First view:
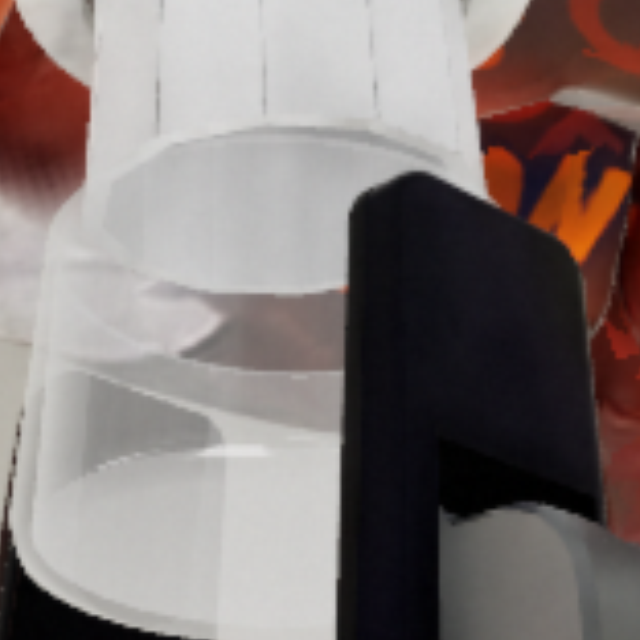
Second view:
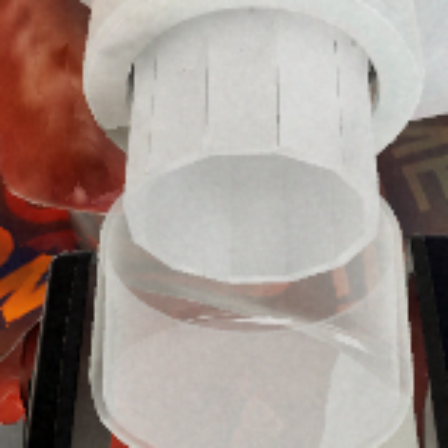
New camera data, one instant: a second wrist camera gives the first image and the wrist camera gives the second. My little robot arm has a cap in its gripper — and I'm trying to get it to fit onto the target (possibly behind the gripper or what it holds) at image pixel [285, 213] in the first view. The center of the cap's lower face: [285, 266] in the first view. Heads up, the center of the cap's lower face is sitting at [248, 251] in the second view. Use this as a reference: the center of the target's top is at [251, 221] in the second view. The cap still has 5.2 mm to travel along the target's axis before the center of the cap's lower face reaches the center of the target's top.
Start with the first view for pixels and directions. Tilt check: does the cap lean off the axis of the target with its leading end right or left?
Right
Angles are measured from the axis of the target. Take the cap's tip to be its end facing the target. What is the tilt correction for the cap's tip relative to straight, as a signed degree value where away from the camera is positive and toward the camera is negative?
-5°
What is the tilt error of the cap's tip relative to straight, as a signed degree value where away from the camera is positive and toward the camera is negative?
+5°
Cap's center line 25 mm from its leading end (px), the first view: [275, 547]
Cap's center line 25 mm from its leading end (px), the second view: [250, 400]
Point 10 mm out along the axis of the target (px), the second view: [251, 278]
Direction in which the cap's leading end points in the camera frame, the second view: [0.06, -0.72, 0.69]
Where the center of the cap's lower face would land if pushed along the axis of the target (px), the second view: [248, 222]
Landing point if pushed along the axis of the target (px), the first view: [284, 216]
